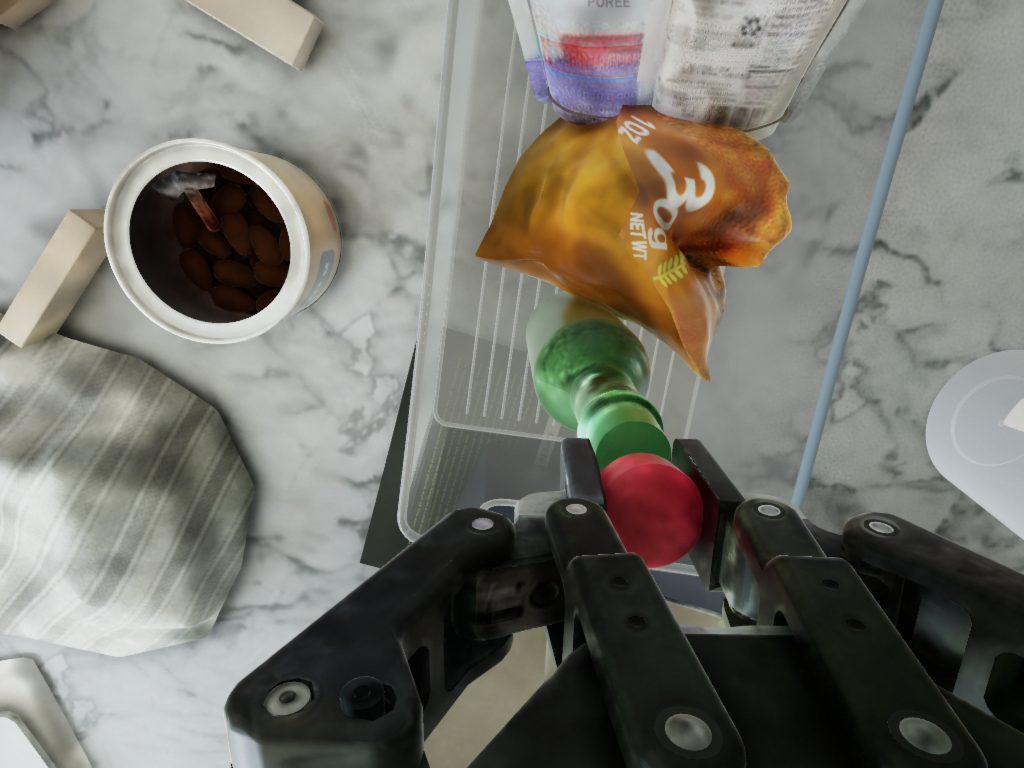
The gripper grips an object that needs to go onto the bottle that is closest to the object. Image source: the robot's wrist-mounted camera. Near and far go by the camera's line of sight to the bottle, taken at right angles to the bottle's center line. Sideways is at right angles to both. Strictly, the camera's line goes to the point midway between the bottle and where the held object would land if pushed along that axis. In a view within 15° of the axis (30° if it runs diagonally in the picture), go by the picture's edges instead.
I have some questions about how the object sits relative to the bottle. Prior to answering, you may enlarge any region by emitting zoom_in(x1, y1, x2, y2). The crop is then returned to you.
zoom_in(510, 380, 700, 570)
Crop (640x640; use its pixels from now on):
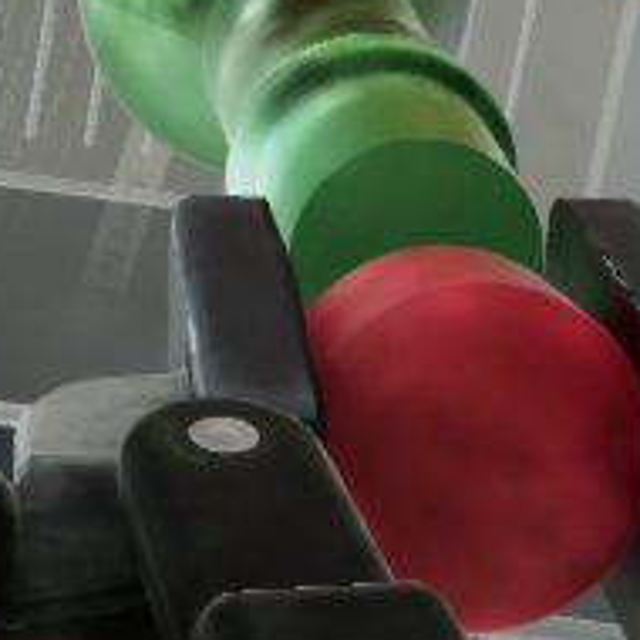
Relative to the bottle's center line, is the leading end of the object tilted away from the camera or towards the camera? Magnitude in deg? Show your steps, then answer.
Leading end at (435, 407)
10 mm back along its center line: (468, 449)
If it were straight, that would be at (465, 473)
The difference has a component of 19.6 px towards the camera
At about 13.38 px/mm, that's 19.6 / 13.38 = 1.5 mm
Its rear end leans asin(1.5 / 10) = 9° that way, so its leading end points away from the camera
Answer: Away, 9 degrees
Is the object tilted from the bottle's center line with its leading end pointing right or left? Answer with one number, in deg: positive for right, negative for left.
-5
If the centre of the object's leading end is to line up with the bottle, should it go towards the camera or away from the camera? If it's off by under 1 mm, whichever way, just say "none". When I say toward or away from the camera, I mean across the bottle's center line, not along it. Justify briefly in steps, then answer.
Leading end at (435, 407), bottle at (415, 261)
Gap along the axis ≈ 22.2 mm
Pushed straight on, it lands at (379, 287)
Its miss has a component of 8.1 px away from the camera
Scale that way ≈ 11.31 px/mm
Offset = 8.1 / 11.31 = 0.7 mm
Answer: none
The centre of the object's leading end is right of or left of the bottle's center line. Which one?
Left
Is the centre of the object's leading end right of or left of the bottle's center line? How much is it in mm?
Left, 3.5 mm
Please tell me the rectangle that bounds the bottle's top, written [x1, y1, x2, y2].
[286, 139, 545, 380]
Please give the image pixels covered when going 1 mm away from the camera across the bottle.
11.3
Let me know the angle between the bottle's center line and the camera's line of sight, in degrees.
25 degrees
